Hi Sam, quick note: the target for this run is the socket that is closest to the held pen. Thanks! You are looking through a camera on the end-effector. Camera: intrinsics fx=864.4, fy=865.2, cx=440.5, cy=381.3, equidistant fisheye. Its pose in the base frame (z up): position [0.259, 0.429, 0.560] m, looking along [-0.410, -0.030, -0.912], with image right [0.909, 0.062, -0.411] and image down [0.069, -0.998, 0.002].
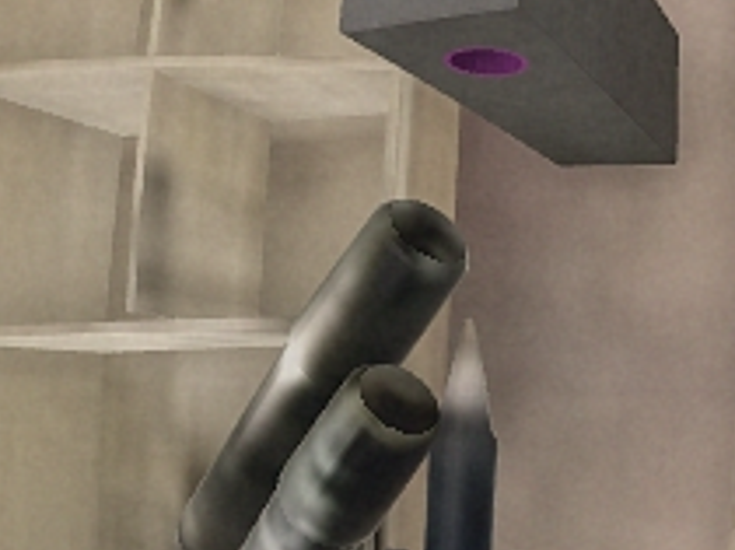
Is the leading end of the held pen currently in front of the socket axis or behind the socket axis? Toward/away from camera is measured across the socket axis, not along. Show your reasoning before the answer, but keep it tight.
Leading end at [469, 318], socket at [486, 62]
Gap along the axis ≈ 40.2 mm
Pushed straight in, it lands at [484, 68]
Its miss has a component of 5.8 px away from the viewer
Scale that way ≈ 2.06 px/mm
Offset = 5.8 / 2.06 = 2.8 mm
Final answer: Behind
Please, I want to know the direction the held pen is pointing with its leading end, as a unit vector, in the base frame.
[0.00, 1.00, 0.03]
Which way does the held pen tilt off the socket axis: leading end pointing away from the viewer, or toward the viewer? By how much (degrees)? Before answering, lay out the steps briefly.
If it were straight, the held pen would be seen about 87° from end-on
It's seen about 89° from end-on
Its back end leans 89 - 87 = 2° away from the viewer, so its leading end points toward the viewer
Final answer: Toward, 2°
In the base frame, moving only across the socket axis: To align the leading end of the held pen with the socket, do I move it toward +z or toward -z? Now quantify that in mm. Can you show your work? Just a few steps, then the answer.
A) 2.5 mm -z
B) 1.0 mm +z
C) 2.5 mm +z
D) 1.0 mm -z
Move to the right ≈ 0.2 mm, along [0.92, 0.00, -0.38]
Move away from the viewer ≈ -2.8 mm, along [-0.38, 0.00, -0.92]
z: 0.2 × -0.38 + -2.8 × -0.92 = 2.5 mm
Final answer: C
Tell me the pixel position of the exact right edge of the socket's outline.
[523, 64]
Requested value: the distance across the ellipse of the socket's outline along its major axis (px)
73 px
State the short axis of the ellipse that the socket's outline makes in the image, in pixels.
24 px
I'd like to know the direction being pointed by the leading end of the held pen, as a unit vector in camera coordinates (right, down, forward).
[0.05, -1.00, -0.06]
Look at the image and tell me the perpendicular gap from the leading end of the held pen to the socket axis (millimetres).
2.9 mm
